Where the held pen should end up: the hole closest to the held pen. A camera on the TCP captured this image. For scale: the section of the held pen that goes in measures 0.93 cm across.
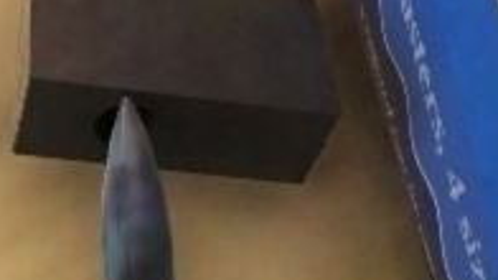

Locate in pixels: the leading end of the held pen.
[126, 99]

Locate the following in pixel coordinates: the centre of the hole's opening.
[126, 127]

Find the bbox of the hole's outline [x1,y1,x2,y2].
[93, 105, 158, 147]

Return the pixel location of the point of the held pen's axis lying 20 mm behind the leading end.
[135, 225]

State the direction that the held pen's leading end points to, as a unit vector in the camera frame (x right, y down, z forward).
[-0.07, -0.89, 0.46]

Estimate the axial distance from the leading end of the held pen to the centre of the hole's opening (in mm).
0.8 mm

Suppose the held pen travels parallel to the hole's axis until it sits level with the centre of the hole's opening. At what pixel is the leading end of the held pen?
[126, 95]

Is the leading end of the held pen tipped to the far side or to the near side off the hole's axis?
near side

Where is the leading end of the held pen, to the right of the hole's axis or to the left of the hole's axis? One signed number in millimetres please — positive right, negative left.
0.3

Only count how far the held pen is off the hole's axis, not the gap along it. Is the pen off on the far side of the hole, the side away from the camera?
No

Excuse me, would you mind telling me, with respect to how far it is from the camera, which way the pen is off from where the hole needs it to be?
Too near the camera
